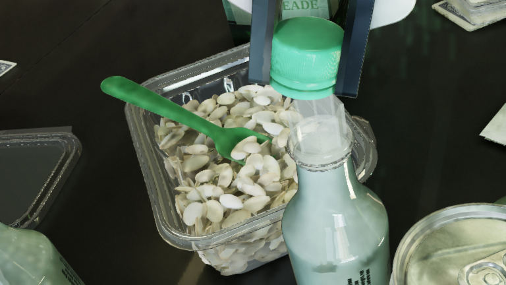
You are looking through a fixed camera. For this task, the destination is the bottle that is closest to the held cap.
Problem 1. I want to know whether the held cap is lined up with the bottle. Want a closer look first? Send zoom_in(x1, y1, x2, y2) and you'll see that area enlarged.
zoom_in(240, 0, 380, 140)
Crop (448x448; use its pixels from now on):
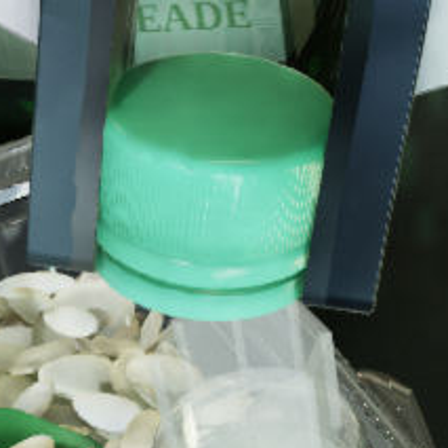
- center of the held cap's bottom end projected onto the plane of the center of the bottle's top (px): (221, 354)
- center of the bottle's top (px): (239, 348)
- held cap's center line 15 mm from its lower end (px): (217, 131)
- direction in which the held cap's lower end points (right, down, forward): [-0.02, 0.76, 0.65]
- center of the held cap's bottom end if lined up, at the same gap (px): (222, 248)
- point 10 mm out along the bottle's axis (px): (227, 278)
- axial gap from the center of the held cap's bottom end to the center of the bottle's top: 14 mm
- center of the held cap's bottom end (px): (204, 254)
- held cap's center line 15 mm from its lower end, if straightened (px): (182, 136)

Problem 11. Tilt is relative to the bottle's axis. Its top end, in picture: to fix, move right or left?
left
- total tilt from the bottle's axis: 14 degrees
